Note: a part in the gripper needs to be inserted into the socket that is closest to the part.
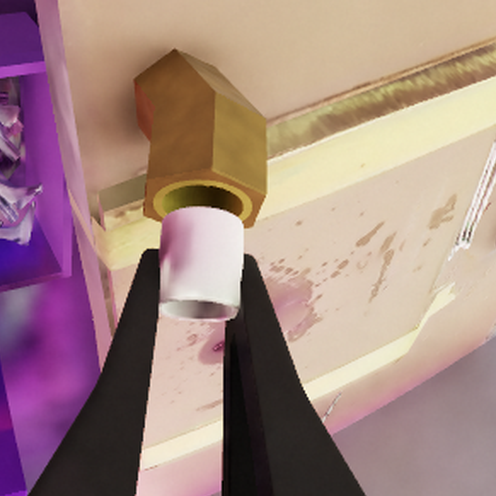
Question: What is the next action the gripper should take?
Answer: Tilt the part's back end 4° towards the camera, pivoting on its leading end. Shift the part 8.6 mm away from the camera. Then push it straight in.
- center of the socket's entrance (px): x=202, y=206
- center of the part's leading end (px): x=202, y=223
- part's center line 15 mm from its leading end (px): x=198, y=297
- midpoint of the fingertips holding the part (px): x=196, y=263
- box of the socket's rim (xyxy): [161, 184, 243, 225]
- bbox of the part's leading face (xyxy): [162, 206, 243, 239]
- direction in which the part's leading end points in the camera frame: [0.07, -0.87, 0.49]
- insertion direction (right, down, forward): [0.08, -0.83, 0.55]
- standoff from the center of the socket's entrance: 8.8 mm
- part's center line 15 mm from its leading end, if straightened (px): x=198, y=295
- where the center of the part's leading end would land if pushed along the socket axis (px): x=204, y=185
